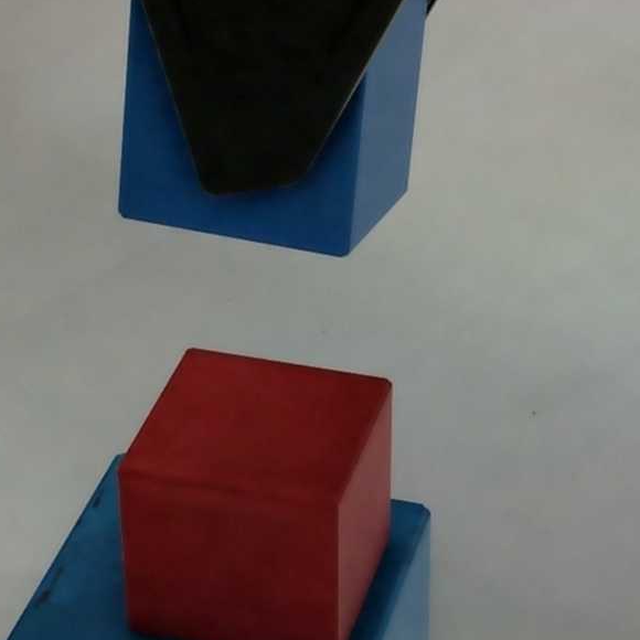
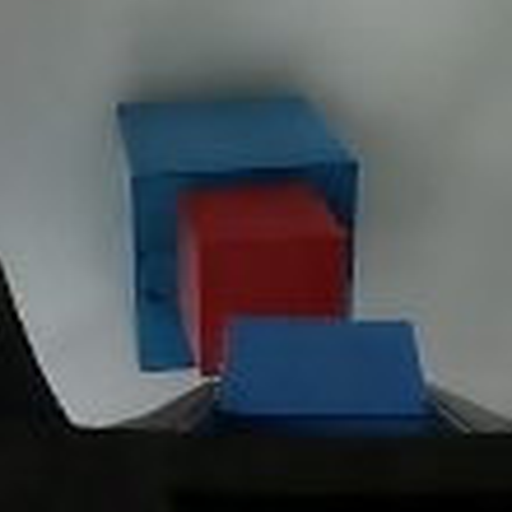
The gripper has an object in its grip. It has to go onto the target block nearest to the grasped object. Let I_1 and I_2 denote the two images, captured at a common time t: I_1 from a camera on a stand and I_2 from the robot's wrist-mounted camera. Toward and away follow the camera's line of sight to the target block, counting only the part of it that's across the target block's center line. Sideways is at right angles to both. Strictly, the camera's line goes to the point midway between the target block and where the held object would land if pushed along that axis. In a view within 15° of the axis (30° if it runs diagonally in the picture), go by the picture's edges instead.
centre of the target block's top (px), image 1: (258, 420)
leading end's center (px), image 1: (267, 206)
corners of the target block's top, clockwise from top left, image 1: (187, 343), (394, 376), (337, 506), (113, 467)
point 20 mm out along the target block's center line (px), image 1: (254, 295)
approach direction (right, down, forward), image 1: [-0.03, 0.85, 0.53]
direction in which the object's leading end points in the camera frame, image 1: [-0.11, 0.94, 0.31]
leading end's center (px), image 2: (317, 393)
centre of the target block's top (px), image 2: (273, 309)
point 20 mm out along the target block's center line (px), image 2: (298, 361)
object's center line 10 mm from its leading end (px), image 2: (317, 426)
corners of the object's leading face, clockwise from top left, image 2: (226, 314), (412, 318), (401, 464), (227, 461)
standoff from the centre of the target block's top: 33.7 mm
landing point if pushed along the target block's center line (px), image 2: (271, 300)
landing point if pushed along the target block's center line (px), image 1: (273, 422)
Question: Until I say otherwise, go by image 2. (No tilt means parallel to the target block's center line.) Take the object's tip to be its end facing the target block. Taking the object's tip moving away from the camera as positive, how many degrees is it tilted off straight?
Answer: 7°
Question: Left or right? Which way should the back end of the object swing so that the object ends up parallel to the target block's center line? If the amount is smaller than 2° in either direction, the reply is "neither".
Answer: right
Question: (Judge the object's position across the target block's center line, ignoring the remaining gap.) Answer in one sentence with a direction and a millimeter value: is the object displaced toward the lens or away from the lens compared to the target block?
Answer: It is displaced 1.9 mm toward the lens.
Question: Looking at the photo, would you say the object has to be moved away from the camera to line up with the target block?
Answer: Yes
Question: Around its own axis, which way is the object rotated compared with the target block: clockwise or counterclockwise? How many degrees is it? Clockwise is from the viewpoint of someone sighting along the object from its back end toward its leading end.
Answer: 1° clockwise
